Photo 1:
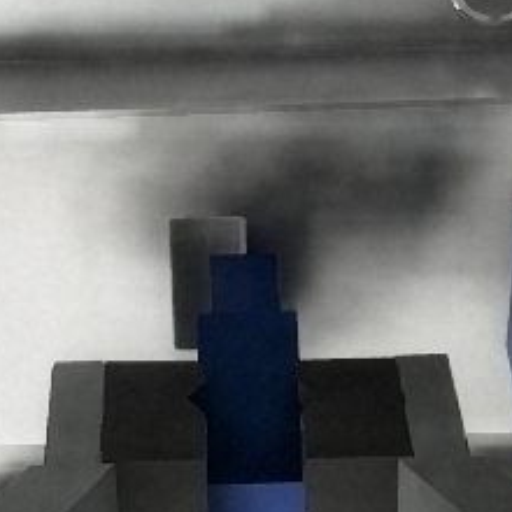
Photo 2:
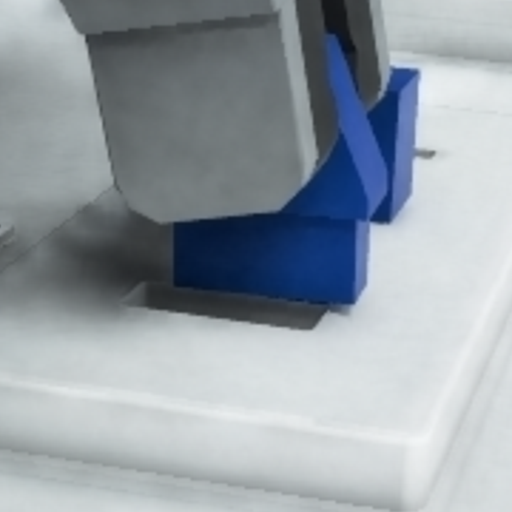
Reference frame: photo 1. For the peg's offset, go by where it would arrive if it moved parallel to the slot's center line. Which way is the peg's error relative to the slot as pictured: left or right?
Right
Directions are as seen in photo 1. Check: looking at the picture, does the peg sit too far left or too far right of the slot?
Too far right
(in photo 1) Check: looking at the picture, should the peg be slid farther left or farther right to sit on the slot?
Farther left
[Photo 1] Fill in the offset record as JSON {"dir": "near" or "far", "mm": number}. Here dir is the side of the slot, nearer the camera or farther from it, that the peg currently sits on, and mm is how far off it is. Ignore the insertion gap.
{"dir": "far", "mm": 4}
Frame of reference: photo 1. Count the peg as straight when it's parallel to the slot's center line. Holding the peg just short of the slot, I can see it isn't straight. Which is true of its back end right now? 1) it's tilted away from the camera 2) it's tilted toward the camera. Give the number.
2
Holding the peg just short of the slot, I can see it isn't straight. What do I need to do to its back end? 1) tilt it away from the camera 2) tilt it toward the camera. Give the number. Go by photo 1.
1
